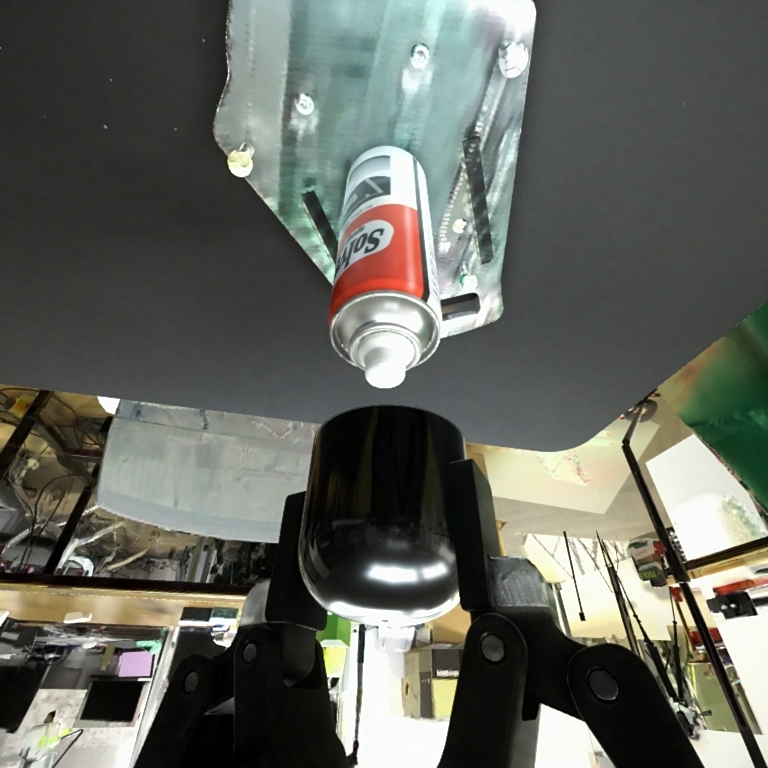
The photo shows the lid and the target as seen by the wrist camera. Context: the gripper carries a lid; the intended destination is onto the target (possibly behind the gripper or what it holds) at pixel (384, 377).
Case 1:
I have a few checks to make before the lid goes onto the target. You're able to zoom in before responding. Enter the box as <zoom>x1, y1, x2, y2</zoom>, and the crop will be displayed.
<zoom>210, 290, 560, 640</zoom>
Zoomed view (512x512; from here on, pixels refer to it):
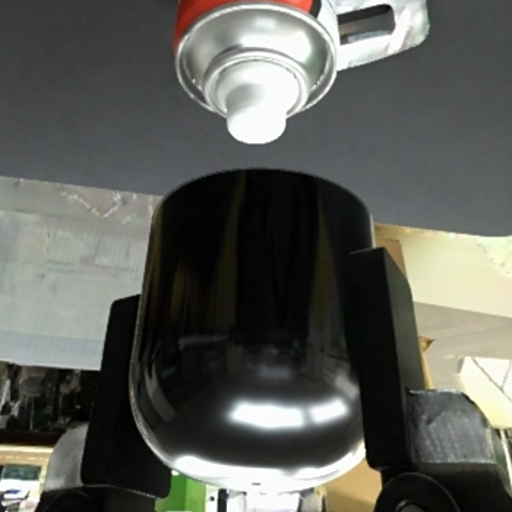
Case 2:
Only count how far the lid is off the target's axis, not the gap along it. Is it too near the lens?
Yes
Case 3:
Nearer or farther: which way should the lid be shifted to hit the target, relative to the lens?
Farther
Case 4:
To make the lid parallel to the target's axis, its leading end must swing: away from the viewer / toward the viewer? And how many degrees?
1 deg toward
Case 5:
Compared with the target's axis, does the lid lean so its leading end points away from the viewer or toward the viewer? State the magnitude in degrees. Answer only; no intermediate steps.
1 deg away
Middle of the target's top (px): (255, 127)
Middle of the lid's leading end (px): (262, 231)
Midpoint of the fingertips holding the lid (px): (254, 277)
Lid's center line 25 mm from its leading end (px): (259, 334)
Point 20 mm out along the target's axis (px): (255, 186)
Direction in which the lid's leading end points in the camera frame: [0.03, -0.77, 0.63]
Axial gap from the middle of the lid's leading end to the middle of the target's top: 35.7 mm
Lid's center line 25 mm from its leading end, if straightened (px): (262, 335)
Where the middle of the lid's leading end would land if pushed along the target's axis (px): (262, 117)
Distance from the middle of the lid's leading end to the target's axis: 4.9 mm
